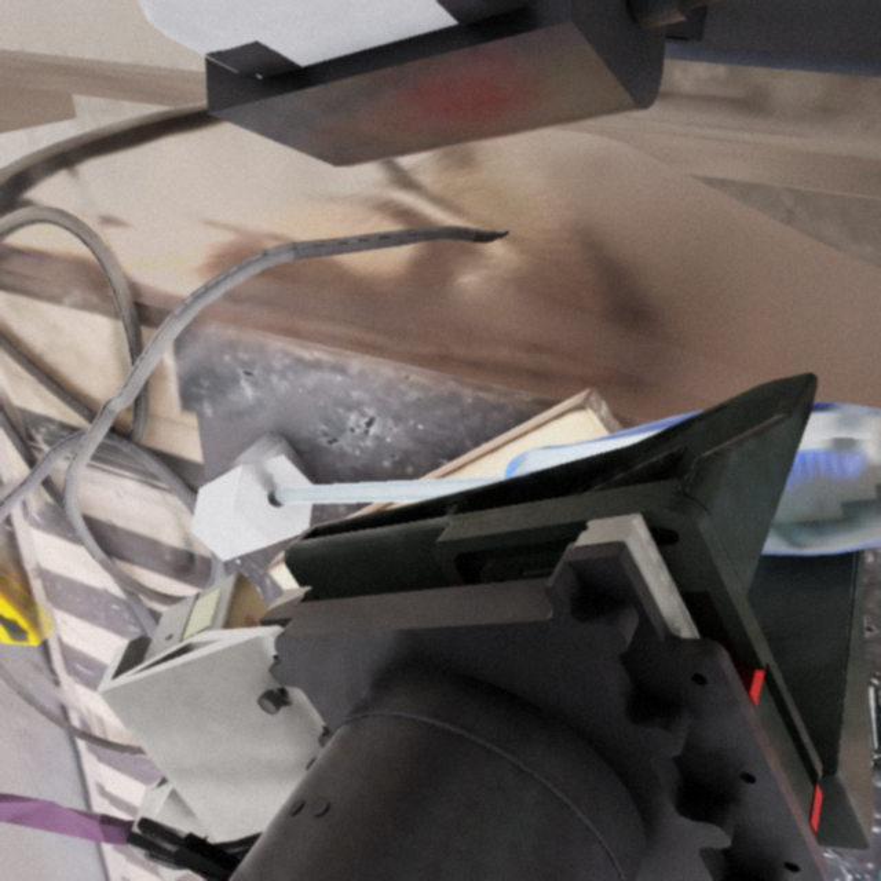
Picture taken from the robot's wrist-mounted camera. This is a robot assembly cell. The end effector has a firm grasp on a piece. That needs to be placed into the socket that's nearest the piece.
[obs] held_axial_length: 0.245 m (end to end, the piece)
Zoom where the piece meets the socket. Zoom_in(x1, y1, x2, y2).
zoom_in(220, 400, 360, 540)
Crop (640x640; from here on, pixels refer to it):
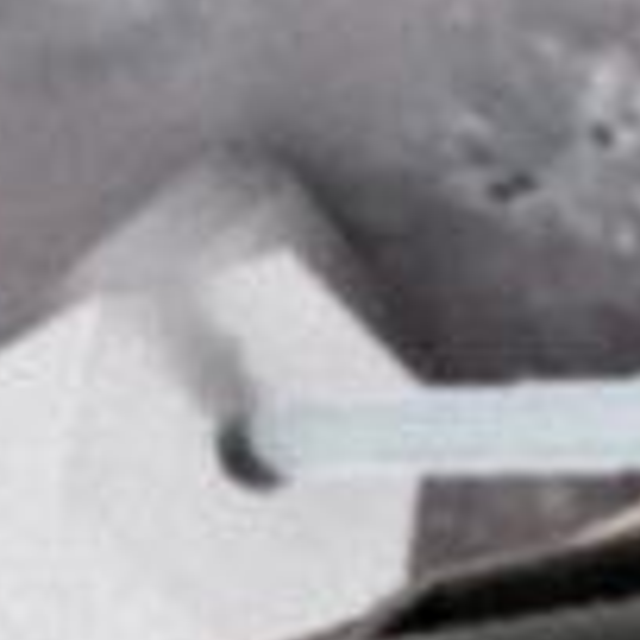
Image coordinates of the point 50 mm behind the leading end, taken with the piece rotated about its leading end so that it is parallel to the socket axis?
[565, 302]
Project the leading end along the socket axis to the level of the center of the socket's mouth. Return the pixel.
[258, 444]
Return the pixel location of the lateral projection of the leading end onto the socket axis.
[274, 439]
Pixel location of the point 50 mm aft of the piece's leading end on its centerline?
[594, 422]
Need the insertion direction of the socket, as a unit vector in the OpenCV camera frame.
[-0.63, 0.27, 0.73]
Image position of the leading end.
[275, 436]
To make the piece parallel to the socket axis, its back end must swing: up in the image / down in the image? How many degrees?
Up, 12°
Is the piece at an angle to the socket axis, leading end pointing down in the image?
No
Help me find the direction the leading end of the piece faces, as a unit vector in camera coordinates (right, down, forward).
[-0.68, 0.07, 0.73]
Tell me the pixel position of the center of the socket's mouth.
[257, 447]
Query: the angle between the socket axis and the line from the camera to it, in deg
31°
